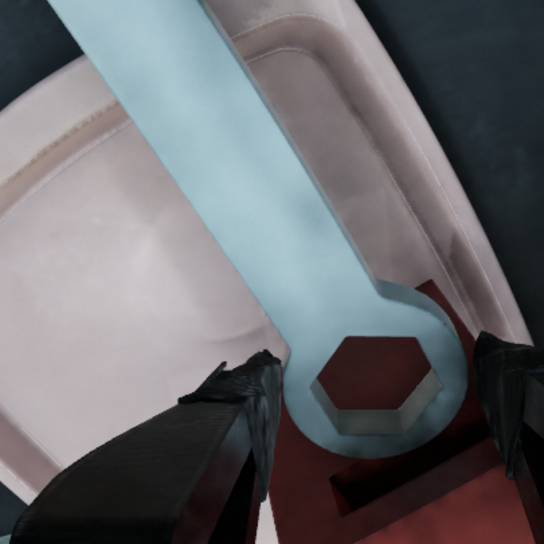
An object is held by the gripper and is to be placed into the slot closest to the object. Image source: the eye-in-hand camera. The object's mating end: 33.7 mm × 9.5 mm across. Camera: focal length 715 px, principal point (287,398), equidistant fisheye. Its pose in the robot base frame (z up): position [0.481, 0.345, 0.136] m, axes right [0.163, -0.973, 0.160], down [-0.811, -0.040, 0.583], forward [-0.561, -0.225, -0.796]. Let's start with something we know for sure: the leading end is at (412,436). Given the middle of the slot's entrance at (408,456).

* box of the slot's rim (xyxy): [328, 396, 495, 518]
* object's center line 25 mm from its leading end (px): (360,351)
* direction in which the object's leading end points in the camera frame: [0.51, 0.71, 0.49]
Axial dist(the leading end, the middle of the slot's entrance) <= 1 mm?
yes
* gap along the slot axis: 0.7 mm
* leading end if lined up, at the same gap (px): (407,454)
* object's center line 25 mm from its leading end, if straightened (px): (362,358)
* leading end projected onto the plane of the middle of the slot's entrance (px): (413,438)
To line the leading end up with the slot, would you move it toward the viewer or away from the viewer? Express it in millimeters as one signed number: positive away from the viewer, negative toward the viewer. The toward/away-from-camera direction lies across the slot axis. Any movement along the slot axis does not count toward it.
-4.0
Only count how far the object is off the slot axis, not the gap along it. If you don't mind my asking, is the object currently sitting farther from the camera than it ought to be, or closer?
farther
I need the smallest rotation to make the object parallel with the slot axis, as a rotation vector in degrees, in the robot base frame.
[4, -4, 1]
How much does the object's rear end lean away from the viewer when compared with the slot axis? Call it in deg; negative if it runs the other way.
+6
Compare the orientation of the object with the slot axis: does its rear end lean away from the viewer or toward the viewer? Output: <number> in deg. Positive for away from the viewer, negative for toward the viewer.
+6
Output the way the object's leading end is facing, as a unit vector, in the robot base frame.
[-0.77, -0.63, 0.10]
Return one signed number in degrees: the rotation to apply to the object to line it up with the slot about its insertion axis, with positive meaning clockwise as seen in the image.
-6
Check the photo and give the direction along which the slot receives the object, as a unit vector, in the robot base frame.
[-0.76, -0.65, 0.00]
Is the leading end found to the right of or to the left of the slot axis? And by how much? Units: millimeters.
3.1 mm right
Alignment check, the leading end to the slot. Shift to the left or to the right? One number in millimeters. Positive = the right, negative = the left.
-3.1
